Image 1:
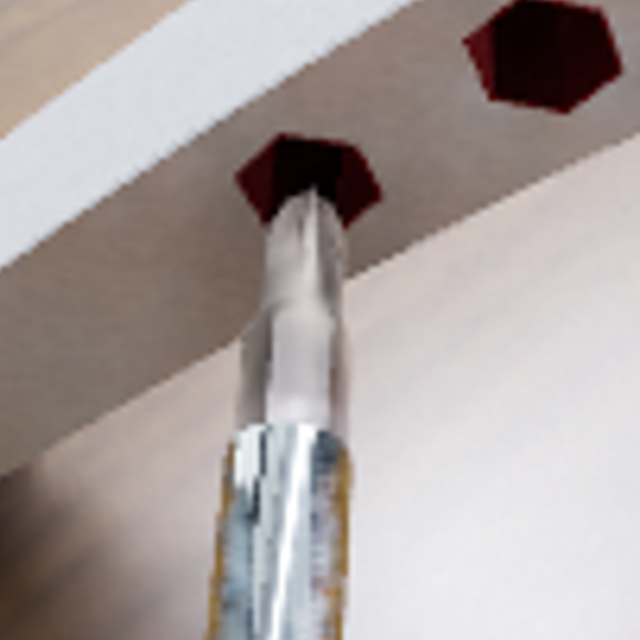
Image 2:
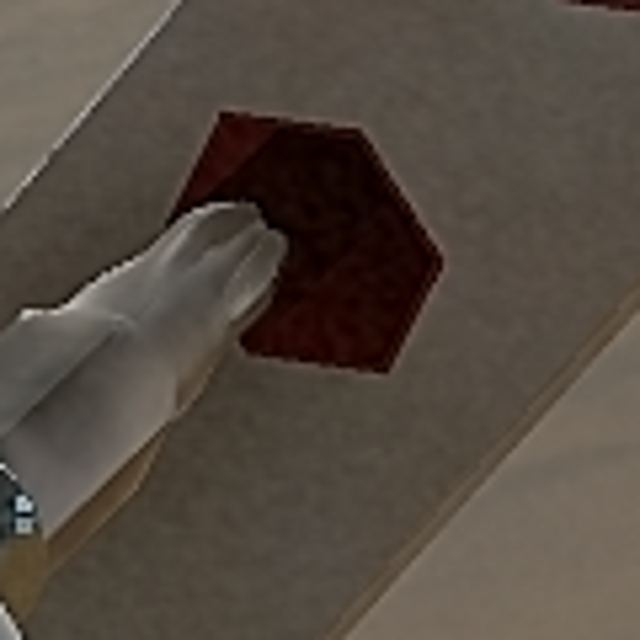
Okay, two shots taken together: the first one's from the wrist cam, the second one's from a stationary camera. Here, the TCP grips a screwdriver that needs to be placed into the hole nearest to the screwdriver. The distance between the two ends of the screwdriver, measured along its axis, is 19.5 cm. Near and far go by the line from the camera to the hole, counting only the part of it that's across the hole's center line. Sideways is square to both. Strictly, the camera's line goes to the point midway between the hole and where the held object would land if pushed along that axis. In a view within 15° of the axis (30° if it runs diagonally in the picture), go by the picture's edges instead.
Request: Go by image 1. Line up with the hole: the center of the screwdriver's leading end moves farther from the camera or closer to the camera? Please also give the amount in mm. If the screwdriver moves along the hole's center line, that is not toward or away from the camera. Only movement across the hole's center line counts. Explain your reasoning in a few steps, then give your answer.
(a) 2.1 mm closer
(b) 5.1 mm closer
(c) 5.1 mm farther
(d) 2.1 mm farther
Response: Image 1: leading end at [310, 199], hole at [309, 186]
Image 2: leading end at [254, 234], hole at [304, 243]
Let g be the gap along the axis, d the offset away from image 1's camera, and s the offset to the right in image 1
s ≈ 0.2 mm
In image 1 it looks 1.0 mm out along the axis: 0.68 g + 0.73 d = 1.0
In image 2 it looks -1.5 mm across the axis (down is positive): 0.77 d + 0.64 s = -1.5
Solving: g = 3.7 mm, d = -2.1 mm
=> d
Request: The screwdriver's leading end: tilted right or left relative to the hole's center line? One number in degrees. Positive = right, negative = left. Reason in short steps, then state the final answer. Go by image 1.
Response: Leading end at [310, 199]
30 mm back along its center line: [284, 529]
If it were straight, that would be at [285, 528]
The difference has a component of 0.3 px left
At about 16.0 px/mm, that's 0.3 / 16.0 = 0.0 mm
Its rear end leans asin(0.0 / 30) = 0° that way
=> 0
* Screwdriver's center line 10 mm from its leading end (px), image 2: [130, 352]
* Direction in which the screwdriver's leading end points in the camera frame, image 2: [0.46, -0.42, 0.78]
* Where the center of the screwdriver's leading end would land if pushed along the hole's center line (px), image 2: [299, 191]
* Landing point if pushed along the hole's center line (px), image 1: [312, 166]
